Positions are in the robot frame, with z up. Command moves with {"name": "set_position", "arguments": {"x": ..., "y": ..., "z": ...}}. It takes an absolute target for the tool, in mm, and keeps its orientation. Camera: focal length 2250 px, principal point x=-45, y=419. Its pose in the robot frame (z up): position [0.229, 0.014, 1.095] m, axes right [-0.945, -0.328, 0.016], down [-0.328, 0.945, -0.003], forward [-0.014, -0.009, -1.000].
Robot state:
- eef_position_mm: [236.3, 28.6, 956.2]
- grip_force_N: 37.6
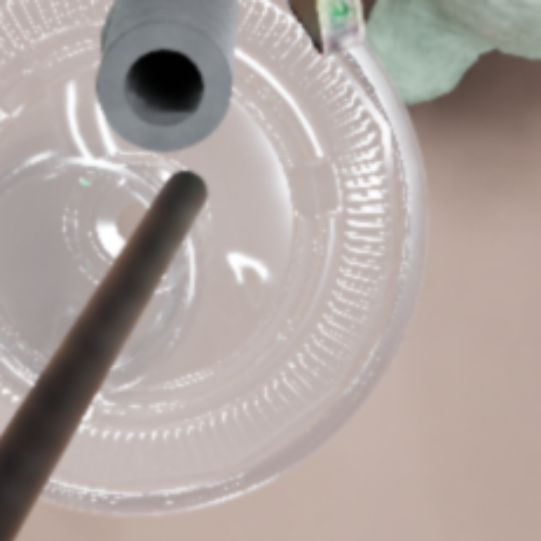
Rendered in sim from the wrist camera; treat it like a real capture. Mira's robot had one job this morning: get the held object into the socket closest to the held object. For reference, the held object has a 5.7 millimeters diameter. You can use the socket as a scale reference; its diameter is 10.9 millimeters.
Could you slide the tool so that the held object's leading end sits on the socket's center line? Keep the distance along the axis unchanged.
{"name": "set_position", "arguments": {"x": 242.3, "y": 24.4, "z": 958.3}}
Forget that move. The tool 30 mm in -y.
{"name": "set_position", "arguments": {"x": 236.3, "y": -1.4, "z": 956.2}}
